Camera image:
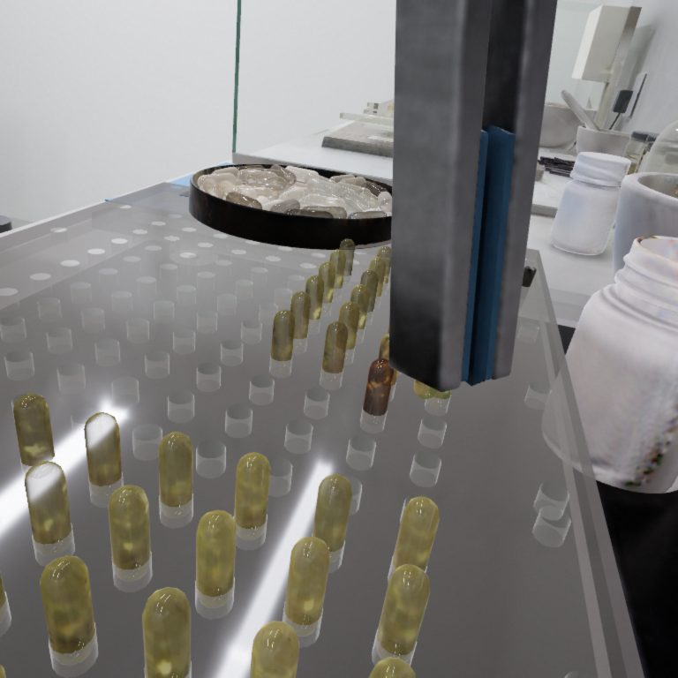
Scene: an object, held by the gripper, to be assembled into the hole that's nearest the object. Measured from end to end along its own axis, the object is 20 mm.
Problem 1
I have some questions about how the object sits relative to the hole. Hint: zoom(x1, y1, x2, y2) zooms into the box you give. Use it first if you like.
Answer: zoom(370, 350, 470, 450)
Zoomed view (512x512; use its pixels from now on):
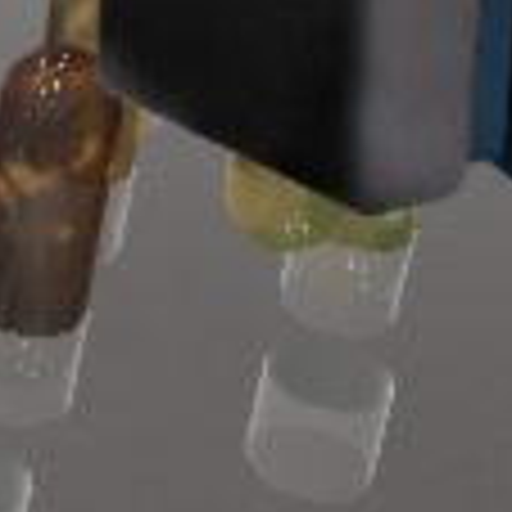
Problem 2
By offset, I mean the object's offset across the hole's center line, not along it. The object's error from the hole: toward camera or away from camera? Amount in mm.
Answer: Away from camera, 3.2 mm.
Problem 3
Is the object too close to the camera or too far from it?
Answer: Too far
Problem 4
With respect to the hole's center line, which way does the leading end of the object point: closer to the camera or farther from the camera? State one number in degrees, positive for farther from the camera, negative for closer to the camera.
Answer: 0
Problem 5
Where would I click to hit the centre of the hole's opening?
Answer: (329, 373)
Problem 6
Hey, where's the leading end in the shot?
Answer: (276, 243)
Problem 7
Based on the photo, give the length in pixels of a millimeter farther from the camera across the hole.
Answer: 11.1
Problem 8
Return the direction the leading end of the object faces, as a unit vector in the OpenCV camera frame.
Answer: [-0.12, 0.89, 0.45]
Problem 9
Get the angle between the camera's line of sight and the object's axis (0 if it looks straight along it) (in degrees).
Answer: 59°
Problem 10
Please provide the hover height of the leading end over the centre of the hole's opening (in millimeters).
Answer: 4.7 mm
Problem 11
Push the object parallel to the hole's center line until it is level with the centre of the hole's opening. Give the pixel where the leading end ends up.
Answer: (258, 320)
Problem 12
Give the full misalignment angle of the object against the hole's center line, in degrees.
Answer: 0°
